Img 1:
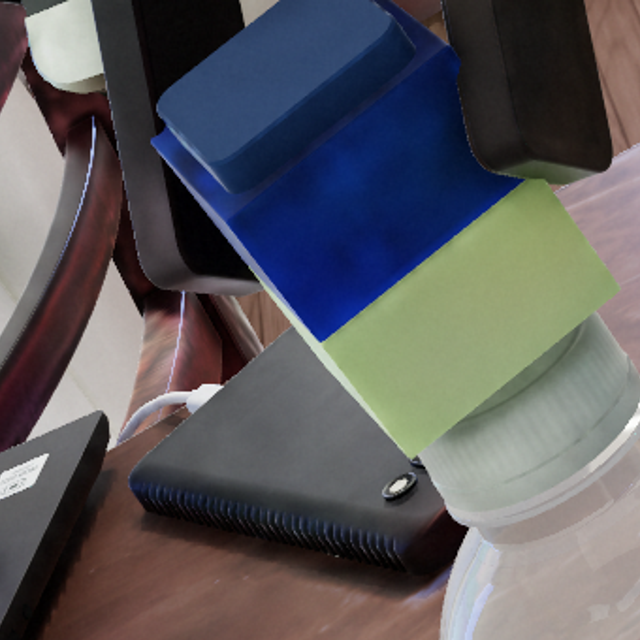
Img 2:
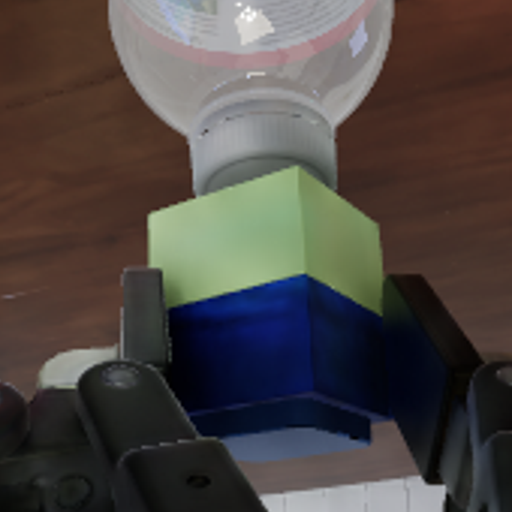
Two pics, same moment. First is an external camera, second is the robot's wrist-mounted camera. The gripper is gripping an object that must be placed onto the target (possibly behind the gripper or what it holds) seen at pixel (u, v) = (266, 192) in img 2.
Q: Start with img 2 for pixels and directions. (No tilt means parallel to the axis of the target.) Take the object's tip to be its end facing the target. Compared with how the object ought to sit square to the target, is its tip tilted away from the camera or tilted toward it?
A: Toward it
